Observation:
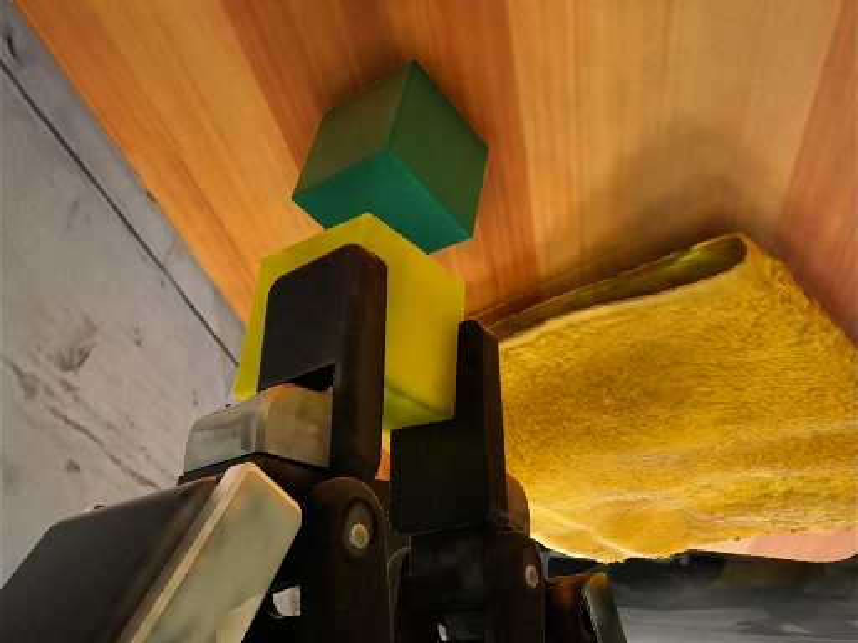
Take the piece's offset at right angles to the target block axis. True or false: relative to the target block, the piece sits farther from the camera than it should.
False
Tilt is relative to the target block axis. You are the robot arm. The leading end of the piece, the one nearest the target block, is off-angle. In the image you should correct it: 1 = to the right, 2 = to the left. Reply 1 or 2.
1
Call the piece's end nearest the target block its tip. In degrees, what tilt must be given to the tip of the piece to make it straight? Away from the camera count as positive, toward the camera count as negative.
+5°
